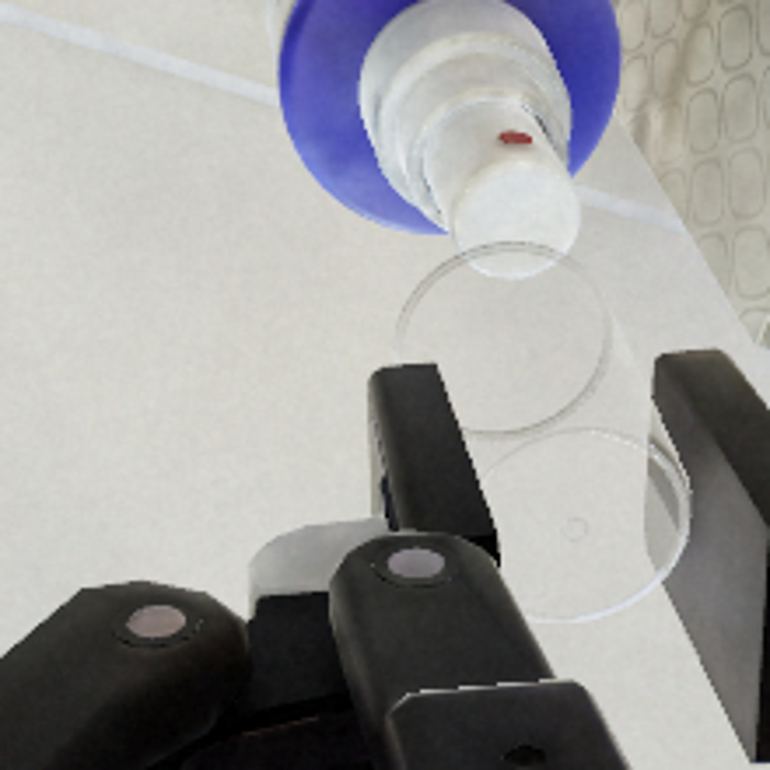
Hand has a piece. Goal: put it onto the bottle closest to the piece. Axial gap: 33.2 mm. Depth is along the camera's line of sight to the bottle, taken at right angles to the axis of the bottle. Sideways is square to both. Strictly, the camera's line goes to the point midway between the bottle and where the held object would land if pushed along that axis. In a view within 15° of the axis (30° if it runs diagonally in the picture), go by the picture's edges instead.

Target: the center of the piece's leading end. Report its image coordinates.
(503, 342)
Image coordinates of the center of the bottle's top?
(517, 221)
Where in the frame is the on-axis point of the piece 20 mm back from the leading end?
(538, 435)
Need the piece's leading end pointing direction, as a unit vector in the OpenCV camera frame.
[-0.04, -0.47, 0.88]
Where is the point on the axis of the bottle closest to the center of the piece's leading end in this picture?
(572, 345)
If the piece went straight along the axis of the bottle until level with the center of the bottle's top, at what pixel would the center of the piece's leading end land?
(456, 218)
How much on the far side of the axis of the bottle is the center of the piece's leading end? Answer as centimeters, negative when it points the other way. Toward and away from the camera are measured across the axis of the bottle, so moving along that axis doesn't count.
-0.4
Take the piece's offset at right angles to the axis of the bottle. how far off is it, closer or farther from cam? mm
closer, 4 mm
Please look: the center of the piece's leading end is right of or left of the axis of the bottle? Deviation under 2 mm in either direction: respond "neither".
left
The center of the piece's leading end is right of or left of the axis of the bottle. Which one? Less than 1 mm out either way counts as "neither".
left
